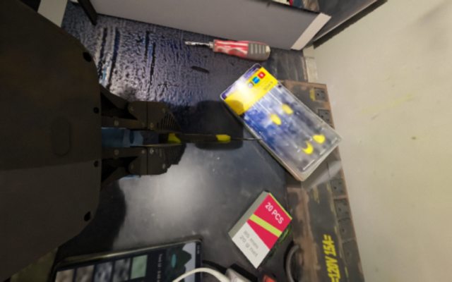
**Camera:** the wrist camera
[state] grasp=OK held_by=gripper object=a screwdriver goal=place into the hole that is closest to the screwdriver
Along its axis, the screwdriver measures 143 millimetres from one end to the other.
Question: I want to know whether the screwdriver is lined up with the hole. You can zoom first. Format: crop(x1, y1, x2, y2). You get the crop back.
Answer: crop(80, 90, 180, 190)
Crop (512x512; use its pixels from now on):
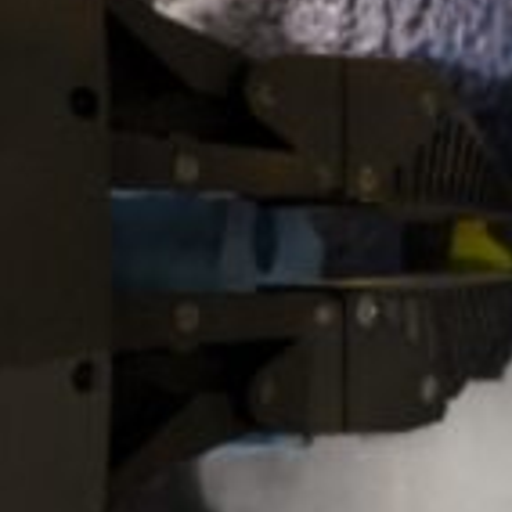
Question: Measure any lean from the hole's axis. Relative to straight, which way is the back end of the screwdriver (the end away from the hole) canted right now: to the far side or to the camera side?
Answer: Camera side
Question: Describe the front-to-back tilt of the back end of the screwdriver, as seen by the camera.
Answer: Leaning toward the camera
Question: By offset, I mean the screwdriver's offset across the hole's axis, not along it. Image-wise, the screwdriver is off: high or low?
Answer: Low
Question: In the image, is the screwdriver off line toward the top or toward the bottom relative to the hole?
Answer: Toward the bottom
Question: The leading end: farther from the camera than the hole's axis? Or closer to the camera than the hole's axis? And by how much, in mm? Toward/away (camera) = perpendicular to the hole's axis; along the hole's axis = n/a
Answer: Hard to tell from this view: somewhere between 1.0 mm closer and 10.0 mm farther. A closer look or another angle would help.
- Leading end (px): [408, 247]
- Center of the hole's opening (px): [265, 239]
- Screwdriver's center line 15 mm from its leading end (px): [468, 247]
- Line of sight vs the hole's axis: 72.4°
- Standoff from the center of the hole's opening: 32.2 mm
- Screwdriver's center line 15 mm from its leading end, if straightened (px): [469, 247]
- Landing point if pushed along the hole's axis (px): [270, 246]
